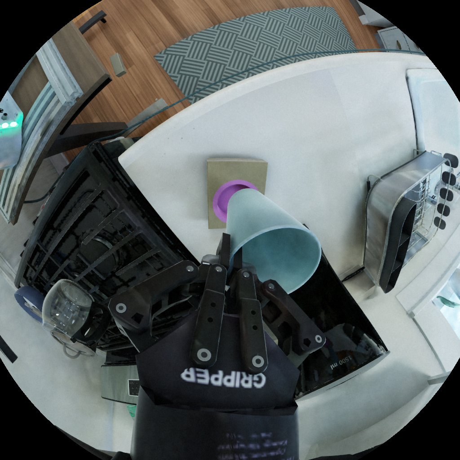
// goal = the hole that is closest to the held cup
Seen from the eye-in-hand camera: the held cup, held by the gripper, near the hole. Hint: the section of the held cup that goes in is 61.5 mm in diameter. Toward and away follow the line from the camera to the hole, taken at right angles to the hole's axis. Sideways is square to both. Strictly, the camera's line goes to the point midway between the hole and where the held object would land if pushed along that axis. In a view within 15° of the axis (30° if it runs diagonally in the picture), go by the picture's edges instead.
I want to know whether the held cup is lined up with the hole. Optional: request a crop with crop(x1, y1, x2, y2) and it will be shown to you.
crop(170, 90, 330, 250)
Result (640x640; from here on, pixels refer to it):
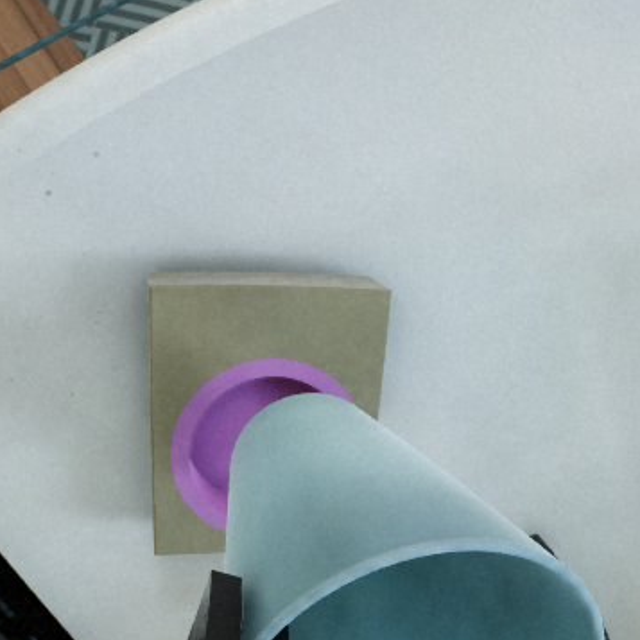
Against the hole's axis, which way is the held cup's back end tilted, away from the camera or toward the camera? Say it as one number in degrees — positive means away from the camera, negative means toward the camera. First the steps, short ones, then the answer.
If it were straight, the held cup would be seen about 27° from end-on
It's seen about 28° from end-on
Its back end leans 28 - 27 = 1° away from the camera, so its leading end points toward the camera
Final answer: 1
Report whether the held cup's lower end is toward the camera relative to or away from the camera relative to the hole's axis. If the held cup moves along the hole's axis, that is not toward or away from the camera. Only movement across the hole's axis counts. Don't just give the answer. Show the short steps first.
Leading end at (306, 463), hole at (269, 453)
Gap along the axis ≈ 39.9 mm
Pushed straight in, it lands at (285, 423)
Its miss has a component of 20.0 px toward the camera
Scale that way ≈ 2.2 px/mm
Offset = 20.0 / 2.2 = 9.1 mm
Final answer: toward
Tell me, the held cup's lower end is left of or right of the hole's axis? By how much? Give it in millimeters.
11.2 mm right
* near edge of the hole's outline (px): (236, 384)
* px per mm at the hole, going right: 2.4
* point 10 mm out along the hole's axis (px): (273, 463)
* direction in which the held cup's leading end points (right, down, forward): [-0.12, -0.53, 0.84]
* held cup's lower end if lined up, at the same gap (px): (287, 496)
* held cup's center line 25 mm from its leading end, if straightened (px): (322, 494)
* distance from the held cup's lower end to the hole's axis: 14.4 mm
